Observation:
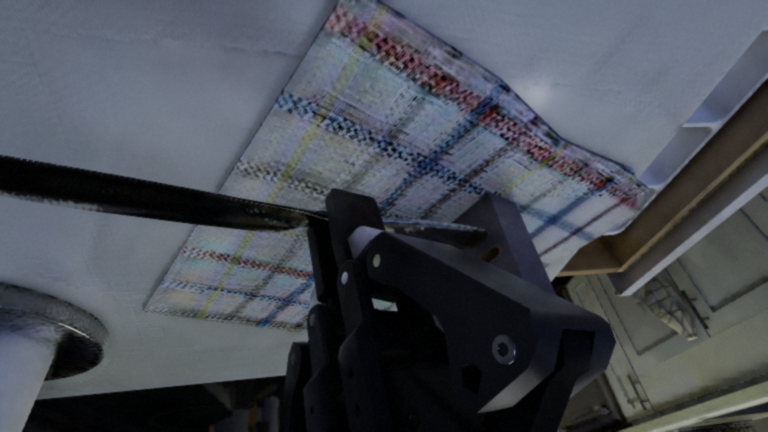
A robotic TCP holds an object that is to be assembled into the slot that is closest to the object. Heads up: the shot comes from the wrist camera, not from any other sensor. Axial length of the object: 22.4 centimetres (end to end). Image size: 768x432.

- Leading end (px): (480, 240)
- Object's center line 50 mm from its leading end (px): (419, 231)
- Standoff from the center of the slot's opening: 1.9 mm
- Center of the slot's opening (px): (485, 258)
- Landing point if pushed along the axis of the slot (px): (483, 241)
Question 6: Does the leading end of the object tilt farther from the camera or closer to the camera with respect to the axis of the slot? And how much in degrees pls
Farther, 8.5°
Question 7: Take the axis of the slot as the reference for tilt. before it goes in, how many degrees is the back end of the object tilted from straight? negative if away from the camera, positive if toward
+8.5°
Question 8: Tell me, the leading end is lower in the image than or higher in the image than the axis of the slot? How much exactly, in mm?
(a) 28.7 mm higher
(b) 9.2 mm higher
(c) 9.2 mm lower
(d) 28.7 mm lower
b
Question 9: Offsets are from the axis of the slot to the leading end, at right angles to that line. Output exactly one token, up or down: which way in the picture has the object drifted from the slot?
up
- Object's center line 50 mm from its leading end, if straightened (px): (413, 217)
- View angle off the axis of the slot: 44.0°
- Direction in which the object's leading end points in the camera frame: [0.78, 0.13, 0.62]
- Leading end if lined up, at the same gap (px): (483, 258)
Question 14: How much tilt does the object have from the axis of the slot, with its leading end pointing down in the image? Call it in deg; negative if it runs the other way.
-6.7
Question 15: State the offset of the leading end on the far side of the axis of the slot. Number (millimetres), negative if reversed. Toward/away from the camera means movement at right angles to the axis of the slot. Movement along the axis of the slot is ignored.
6.2
